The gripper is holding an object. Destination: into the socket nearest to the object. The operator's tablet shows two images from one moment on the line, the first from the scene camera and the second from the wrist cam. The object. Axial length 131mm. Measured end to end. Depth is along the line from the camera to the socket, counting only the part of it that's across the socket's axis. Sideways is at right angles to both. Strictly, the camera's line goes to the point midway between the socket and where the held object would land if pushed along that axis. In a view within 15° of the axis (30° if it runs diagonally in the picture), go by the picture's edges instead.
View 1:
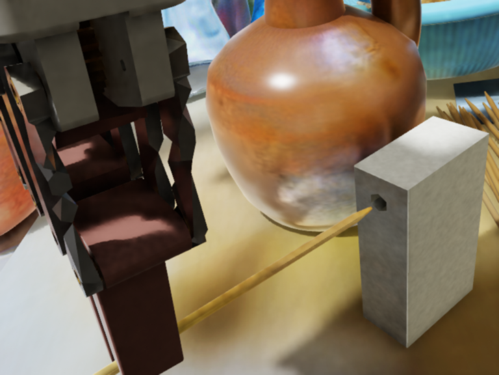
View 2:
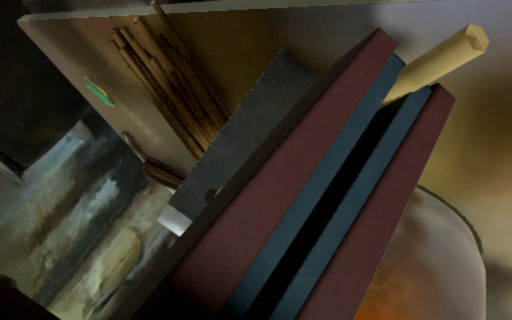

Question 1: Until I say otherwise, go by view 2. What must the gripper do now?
Swing the object's rear end 3° to the left, pivoting on its leading end. Then slide it straight in.

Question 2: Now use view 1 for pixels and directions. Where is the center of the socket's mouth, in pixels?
[378, 202]

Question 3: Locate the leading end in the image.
[371, 208]

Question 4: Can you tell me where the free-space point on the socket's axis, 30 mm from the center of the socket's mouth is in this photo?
[329, 236]

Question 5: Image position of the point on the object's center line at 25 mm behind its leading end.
[326, 235]

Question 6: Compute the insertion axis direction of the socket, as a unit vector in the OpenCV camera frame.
[0.78, -0.45, 0.43]

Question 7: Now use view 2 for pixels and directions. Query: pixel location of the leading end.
[215, 196]

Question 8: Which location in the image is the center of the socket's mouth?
[214, 198]

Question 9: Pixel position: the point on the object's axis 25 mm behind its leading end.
[233, 186]

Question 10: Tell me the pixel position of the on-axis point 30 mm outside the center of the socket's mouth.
[231, 184]

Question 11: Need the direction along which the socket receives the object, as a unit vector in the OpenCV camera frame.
[-0.29, 0.27, 0.92]

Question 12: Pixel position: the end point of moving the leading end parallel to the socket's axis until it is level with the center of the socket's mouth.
[213, 199]

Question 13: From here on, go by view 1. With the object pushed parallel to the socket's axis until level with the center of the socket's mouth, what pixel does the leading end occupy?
[379, 202]

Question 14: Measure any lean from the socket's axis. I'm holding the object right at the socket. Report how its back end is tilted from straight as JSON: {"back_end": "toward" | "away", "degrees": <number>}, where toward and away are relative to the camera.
{"back_end": "away", "degrees": 3}

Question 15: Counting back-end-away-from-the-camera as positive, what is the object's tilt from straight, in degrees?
3 degrees
